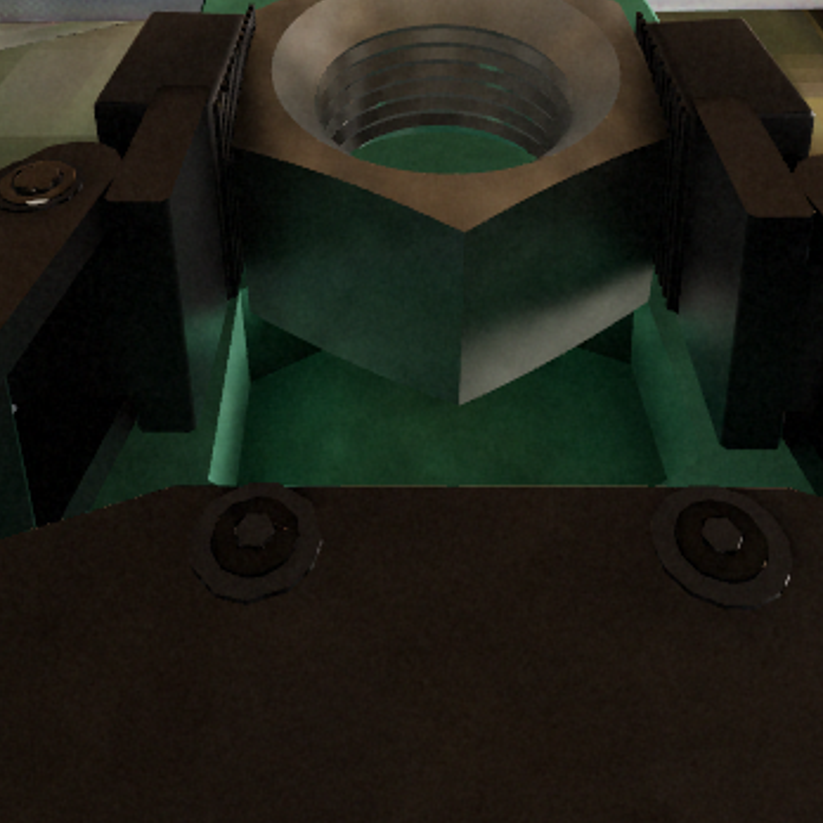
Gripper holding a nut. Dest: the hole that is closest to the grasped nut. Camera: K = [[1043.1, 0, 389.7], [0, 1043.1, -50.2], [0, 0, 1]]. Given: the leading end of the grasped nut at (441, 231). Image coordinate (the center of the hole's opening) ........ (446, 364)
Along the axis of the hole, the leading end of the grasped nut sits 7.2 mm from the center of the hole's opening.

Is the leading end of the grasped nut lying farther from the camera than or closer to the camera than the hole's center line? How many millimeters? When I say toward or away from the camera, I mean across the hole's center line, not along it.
9 mm farther

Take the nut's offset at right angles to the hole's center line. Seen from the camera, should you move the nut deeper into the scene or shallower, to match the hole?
Shallower

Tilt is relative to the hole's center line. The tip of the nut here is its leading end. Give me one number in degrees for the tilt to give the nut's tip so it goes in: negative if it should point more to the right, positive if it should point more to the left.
-2°

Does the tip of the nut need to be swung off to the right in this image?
Yes.

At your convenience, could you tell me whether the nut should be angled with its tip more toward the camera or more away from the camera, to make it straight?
Toward

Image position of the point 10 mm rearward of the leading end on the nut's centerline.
(443, 144)

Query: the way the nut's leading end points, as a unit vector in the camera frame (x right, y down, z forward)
[0.01, 0.88, 0.48]

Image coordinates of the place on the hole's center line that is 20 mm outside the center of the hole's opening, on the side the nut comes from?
(441, 165)

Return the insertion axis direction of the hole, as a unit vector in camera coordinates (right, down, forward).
[0.04, 0.93, 0.37]

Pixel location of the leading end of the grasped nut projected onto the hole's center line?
(444, 296)

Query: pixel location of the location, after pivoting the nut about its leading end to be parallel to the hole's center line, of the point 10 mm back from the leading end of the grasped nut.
(439, 136)

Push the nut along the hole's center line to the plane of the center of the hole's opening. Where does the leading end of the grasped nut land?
(443, 294)
